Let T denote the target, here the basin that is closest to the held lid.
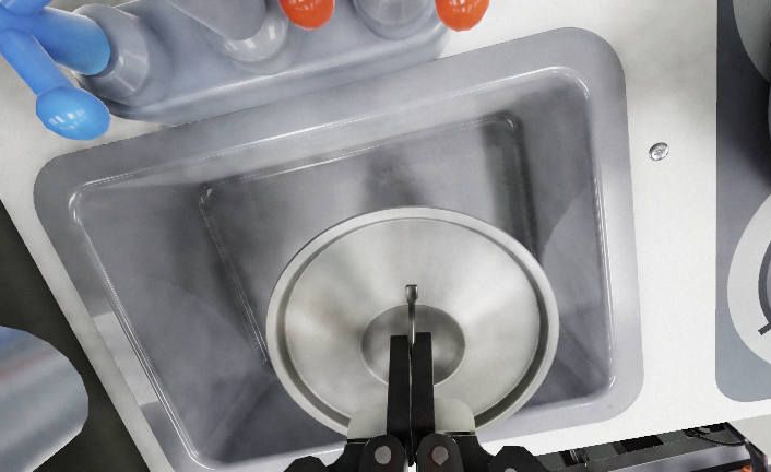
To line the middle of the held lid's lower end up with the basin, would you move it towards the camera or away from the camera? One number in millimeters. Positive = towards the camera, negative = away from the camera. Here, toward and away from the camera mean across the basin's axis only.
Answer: 5.1

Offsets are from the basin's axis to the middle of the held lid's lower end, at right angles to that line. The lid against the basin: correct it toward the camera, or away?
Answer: toward the camera

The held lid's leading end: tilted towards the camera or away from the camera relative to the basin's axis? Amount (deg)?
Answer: towards, 6°

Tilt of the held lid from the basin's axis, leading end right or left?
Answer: left

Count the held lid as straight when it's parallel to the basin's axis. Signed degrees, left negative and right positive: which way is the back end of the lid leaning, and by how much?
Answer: +2°

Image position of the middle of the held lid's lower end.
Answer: (413, 334)

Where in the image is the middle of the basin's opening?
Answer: (360, 302)

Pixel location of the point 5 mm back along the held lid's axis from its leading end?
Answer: (413, 341)

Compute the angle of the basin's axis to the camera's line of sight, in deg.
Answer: 28°

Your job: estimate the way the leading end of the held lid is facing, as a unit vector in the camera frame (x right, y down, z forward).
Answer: [-0.02, -0.35, 0.94]

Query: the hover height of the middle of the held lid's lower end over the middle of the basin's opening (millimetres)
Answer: 11.0 mm

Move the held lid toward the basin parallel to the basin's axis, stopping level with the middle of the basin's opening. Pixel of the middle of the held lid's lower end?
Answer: (413, 321)

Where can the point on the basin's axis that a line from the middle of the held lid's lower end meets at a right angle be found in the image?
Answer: (355, 313)
